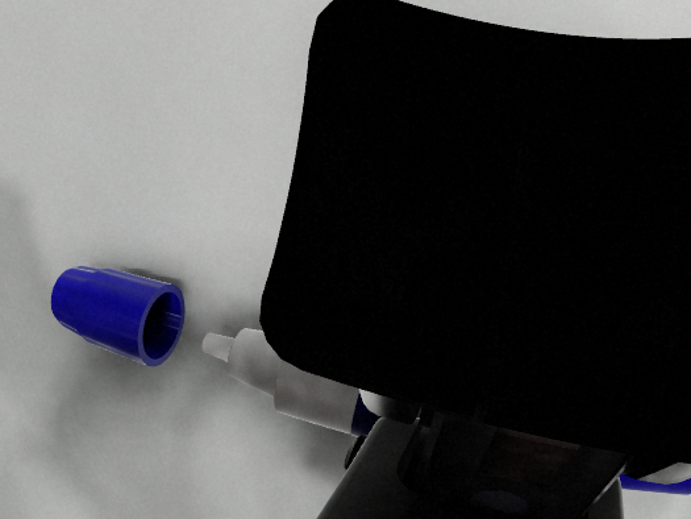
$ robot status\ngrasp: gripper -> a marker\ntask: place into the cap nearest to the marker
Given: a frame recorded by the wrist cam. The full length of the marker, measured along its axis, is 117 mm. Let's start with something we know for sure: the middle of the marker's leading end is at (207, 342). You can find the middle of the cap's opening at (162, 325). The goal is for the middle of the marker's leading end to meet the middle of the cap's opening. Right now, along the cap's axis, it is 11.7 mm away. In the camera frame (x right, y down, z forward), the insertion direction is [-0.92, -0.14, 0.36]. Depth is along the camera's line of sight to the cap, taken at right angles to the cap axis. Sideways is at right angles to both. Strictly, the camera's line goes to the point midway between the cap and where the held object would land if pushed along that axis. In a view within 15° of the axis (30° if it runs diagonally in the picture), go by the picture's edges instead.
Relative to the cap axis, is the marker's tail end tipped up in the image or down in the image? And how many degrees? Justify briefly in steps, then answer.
Leading end at (207, 342)
20 mm back along its center line: (300, 371)
If it were straight, that would be at (301, 367)
The difference has a component of 3.9 px down in the image
At about 5.26 px/mm, that's 3.9 / 5.26 = 0.7 mm
Its tail end leans asin(0.7 / 20) = 2° that way, so its leading end points up in the image
Final answer: down, 2 deg
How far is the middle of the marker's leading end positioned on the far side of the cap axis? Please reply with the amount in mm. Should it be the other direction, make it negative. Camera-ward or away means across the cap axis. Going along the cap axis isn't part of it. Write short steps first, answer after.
Leading end at (207, 342), cap at (162, 325)
Gap along the axis ≈ 11.7 mm
Pushed straight in, it lands at (158, 327)
Its miss has a component of 4.0 px closer to the camera
Scale that way ≈ 2.32 px/mm
Offset = 4.0 / 2.32 = 1.7 mm
Final answer: -1.7
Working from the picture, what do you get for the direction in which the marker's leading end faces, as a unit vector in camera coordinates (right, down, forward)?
[-0.91, -0.17, 0.37]
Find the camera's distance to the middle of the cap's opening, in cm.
11.2 cm
